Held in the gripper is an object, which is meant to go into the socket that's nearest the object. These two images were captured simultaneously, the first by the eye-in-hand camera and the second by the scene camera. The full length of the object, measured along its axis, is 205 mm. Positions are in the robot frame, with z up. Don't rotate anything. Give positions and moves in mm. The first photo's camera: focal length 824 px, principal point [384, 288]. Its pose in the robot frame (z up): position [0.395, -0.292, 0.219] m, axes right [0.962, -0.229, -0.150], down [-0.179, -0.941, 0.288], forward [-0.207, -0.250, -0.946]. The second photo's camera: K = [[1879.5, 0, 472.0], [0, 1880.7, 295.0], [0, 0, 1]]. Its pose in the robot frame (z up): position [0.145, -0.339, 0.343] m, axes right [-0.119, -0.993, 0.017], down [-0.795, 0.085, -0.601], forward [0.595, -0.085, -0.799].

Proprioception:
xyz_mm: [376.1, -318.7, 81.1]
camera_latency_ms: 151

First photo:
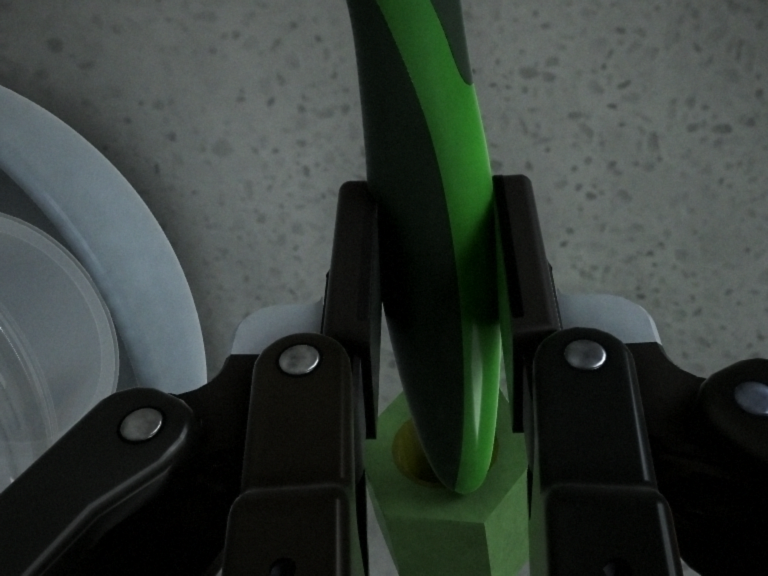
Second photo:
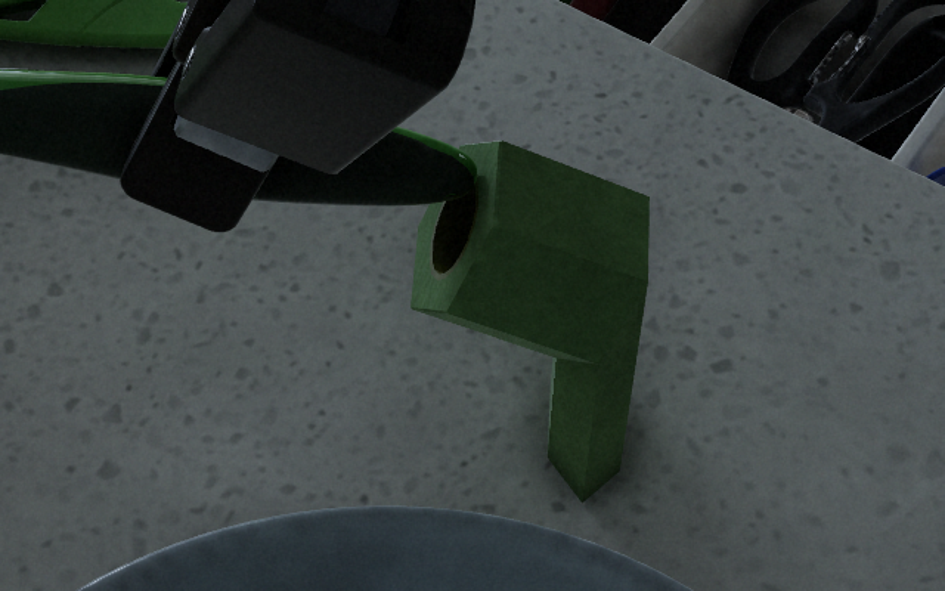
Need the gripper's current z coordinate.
81.1 mm
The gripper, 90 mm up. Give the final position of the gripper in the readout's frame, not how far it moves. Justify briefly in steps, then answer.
Now at [376.1, -318.7, 81.1]
Move by [0.0, 0.0, 90.0]
x: 376.1 + 0.0 = 376.1
y: -318.7 + 0.0 = -318.7
z: 81.1 + 90.0 = 171.1
Answer: [376.1, -318.7, 171.1]
